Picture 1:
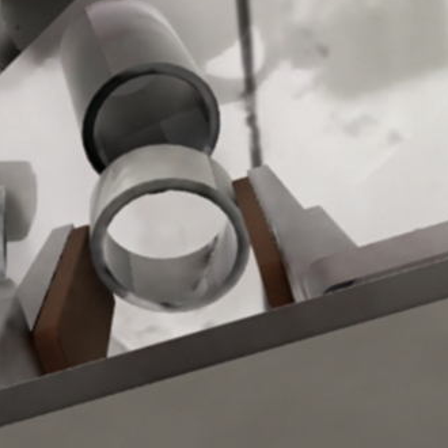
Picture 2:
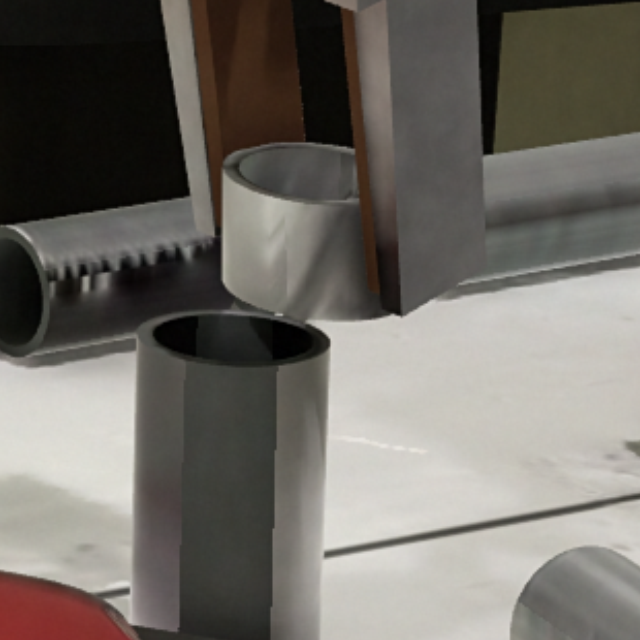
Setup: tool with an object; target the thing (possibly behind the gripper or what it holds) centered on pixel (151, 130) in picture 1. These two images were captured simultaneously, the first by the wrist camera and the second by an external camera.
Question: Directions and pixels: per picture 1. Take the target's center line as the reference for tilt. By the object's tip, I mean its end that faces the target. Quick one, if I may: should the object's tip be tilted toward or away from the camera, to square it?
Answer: Toward
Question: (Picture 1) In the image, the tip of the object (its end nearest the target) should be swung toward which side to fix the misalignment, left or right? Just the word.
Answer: left
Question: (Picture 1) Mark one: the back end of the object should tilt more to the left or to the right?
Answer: right
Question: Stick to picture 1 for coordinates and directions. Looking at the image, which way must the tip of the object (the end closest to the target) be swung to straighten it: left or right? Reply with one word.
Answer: left
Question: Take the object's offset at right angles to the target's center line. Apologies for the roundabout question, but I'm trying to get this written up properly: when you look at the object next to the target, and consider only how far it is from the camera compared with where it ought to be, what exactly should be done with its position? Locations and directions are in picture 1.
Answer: Move it closer to the camera
